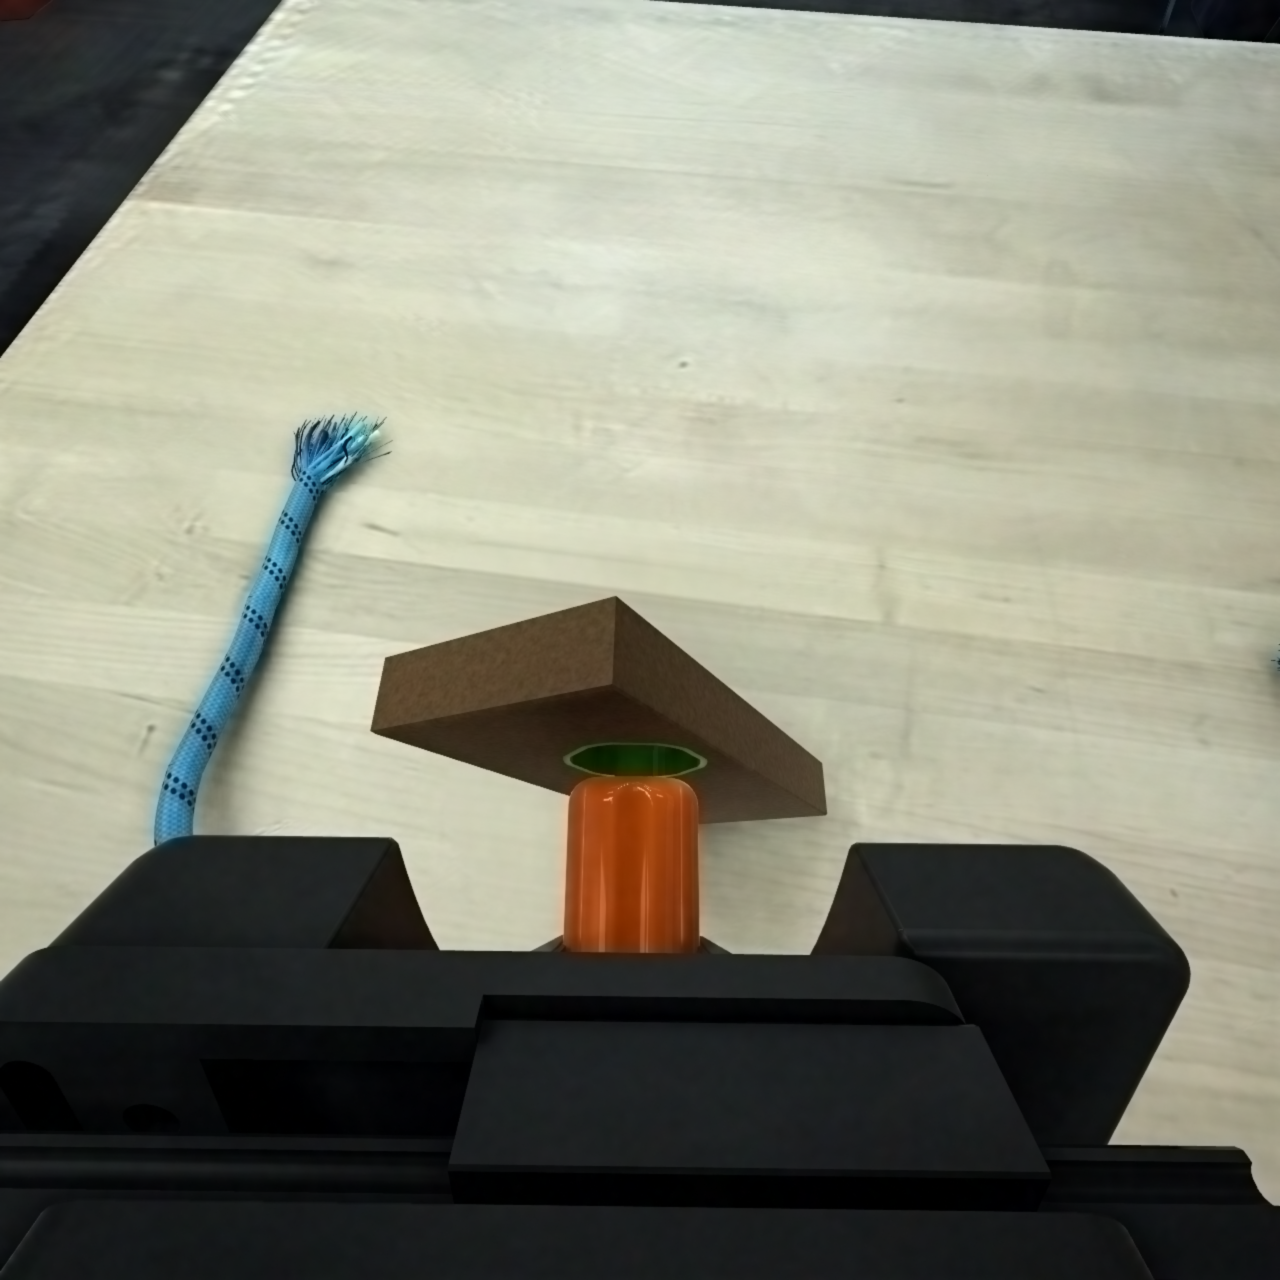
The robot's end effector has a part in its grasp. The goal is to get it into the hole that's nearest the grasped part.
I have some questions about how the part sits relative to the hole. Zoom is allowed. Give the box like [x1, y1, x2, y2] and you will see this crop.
[440, 680, 830, 1070]
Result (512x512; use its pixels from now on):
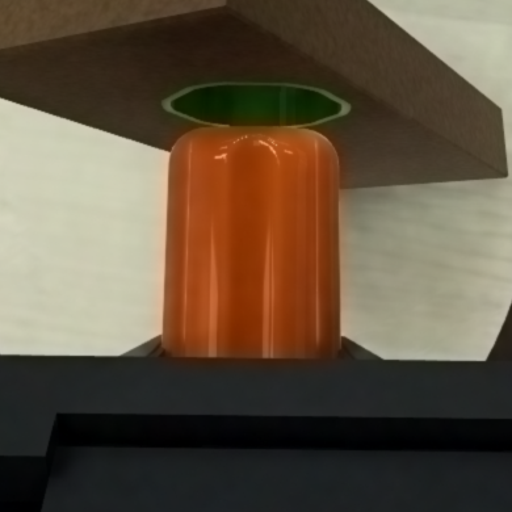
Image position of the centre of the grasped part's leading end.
[254, 128]
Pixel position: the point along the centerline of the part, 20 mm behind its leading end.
[252, 249]
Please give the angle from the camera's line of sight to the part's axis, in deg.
88
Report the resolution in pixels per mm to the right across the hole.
5.0
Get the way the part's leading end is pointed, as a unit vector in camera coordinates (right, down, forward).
[0.01, -0.97, 0.25]
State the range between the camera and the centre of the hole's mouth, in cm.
17.3 cm
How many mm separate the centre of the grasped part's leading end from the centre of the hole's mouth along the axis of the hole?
8.9 mm
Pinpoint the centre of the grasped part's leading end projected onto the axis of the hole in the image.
[255, 152]
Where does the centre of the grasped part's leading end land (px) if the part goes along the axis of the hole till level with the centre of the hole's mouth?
[255, 78]
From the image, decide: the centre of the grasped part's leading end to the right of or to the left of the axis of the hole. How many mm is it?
0.3 mm left
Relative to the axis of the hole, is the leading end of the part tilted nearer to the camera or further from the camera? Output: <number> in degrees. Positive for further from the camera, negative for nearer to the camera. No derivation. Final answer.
-11
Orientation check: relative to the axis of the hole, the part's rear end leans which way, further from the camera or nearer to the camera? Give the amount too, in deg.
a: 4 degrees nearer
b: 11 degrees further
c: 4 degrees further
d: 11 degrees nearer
b
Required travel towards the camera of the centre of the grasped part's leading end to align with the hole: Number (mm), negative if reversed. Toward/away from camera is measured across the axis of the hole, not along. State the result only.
-20.4
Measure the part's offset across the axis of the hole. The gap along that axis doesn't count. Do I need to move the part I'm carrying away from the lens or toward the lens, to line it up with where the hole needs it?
I need to move it away from the lens.
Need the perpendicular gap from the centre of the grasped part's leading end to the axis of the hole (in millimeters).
20.4
